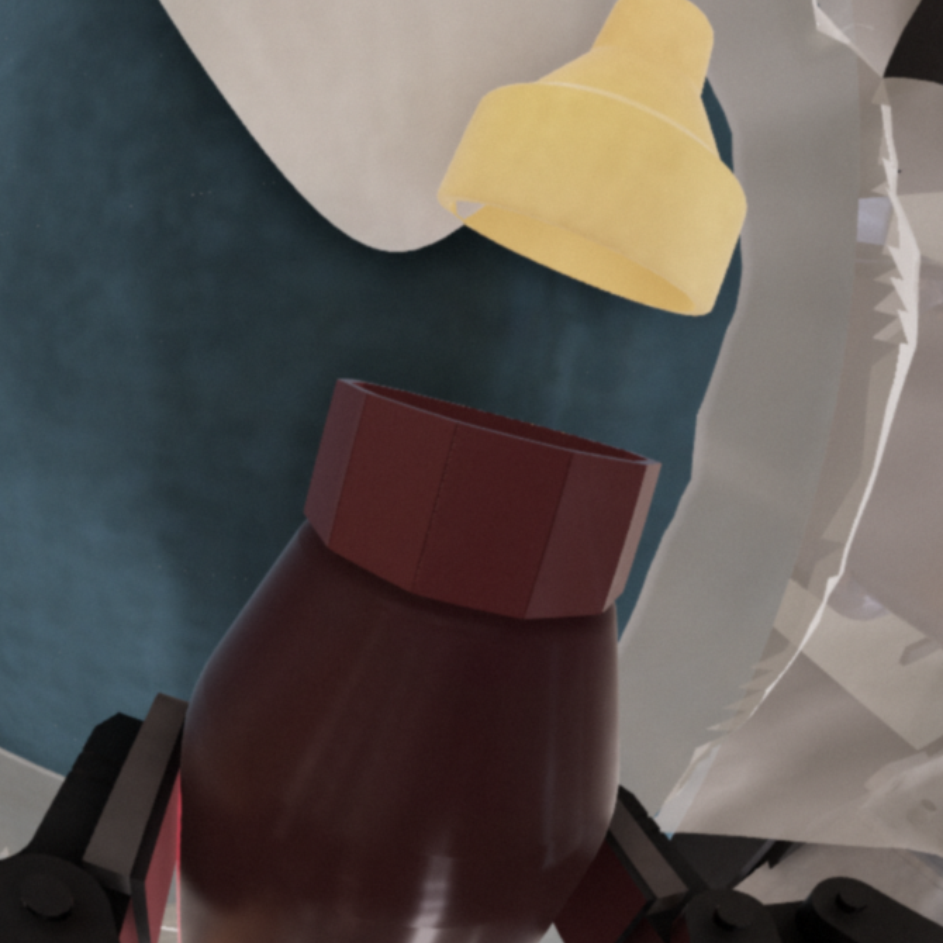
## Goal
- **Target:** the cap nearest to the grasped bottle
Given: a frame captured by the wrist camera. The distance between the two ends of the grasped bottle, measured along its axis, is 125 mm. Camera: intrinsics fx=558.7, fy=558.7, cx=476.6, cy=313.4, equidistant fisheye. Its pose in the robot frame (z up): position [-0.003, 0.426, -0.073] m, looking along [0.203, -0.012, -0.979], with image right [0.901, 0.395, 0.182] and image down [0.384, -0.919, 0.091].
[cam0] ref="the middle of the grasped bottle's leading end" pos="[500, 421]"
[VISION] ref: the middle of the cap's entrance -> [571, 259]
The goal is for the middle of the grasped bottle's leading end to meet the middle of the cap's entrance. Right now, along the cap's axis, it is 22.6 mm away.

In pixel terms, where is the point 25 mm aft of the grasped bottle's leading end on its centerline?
[443, 619]

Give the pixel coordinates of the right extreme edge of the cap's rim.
[690, 311]

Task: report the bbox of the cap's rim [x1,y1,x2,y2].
[449, 200, 695, 311]

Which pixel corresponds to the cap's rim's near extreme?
[580, 236]

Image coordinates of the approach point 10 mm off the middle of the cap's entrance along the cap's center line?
[544, 322]

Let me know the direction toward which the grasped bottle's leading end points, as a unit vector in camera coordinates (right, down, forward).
[0.26, -0.96, 0.12]

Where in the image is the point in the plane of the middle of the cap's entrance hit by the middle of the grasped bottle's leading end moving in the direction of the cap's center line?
[579, 237]

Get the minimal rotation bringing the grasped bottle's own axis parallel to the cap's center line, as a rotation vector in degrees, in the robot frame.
[9, 0, -6]

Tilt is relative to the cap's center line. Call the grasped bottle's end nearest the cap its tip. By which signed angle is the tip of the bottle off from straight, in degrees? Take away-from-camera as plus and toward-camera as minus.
+7°

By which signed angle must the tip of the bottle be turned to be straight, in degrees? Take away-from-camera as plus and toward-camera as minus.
-7°

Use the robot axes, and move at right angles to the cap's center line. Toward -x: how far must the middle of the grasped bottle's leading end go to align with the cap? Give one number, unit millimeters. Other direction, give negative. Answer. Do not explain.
-5.9

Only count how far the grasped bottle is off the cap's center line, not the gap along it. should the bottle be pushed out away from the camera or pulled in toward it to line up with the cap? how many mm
pushed out away from the camera, 18.4 mm

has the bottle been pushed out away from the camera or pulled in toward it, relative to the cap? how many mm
pulled in toward the camera, 18.4 mm

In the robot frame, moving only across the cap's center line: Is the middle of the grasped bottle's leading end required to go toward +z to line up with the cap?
No

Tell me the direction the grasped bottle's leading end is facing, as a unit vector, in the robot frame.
[-0.11, 0.98, -0.16]

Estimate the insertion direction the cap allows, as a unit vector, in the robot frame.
[0.00, 1.00, 0.00]

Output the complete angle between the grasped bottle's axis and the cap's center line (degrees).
11
